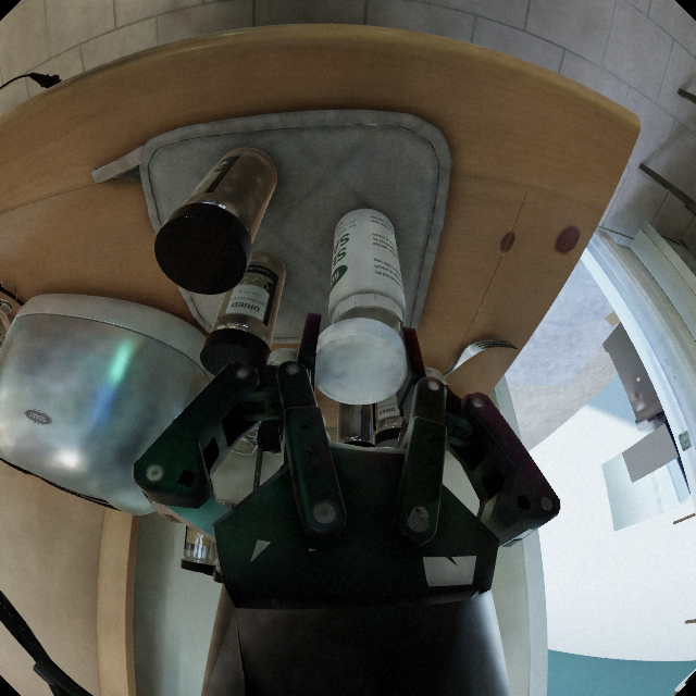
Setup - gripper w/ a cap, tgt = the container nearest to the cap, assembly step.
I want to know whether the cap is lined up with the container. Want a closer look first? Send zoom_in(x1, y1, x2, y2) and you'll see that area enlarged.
zoom_in(280, 260, 460, 440)
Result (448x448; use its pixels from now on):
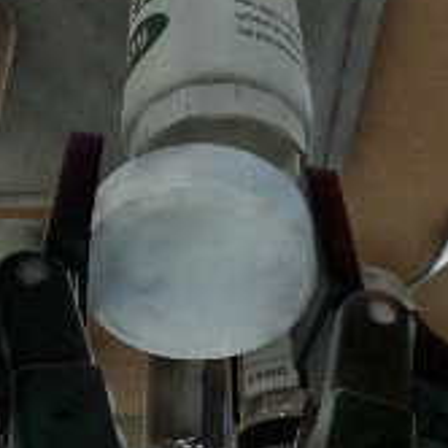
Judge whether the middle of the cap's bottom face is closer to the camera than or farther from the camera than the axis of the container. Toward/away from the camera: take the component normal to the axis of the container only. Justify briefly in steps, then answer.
Leading end at [198, 236], container at [218, 175]
Gap along the axis ≈ 18.3 mm
Pushed straight on, it lands at [196, 161]
Its miss has a component of 14.9 px closer to the camera
Scale that way ≈ 3.29 px/mm
Offset = 14.9 / 3.29 = 4.5 mm
=> Closer
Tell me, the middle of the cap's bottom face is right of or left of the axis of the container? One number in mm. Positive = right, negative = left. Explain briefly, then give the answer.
Leading end at [198, 236], container at [218, 175]
Gap along the axis ≈ 18.3 mm
Pushed straight on, it lands at [196, 161]
Its miss has a component of 22.1 px left
Scale that way ≈ 5.05 px/mm
Offset = 22.1 / 5.05 = 4.4 mm
=> -4.4
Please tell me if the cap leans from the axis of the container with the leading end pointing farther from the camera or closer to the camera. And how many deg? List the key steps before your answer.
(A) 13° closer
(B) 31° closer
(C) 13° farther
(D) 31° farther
Leading end at [198, 236]
10 mm back along its center line: [198, 274]
If it were straight, that would be at [198, 283]
The difference has a component of 7.2 px closer to the camera
At about 3.13 px/mm, that's 7.2 / 3.13 = 2.3 mm
Its tail end leans asin(2.3 / 10) = 13° that way, so its leading end points farther from the camera
=> C
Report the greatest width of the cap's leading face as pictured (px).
228 px
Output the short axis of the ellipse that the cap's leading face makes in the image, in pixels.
172 px
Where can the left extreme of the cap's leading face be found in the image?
[84, 240]
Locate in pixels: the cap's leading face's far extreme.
[201, 316]
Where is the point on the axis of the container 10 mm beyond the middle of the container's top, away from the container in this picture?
[220, 215]
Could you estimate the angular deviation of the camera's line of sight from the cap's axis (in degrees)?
41°
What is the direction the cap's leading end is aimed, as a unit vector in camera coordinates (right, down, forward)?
[0.02, -0.64, 0.77]
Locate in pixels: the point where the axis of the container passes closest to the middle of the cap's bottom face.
[222, 250]
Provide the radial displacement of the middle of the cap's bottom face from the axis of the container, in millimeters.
6.3 mm
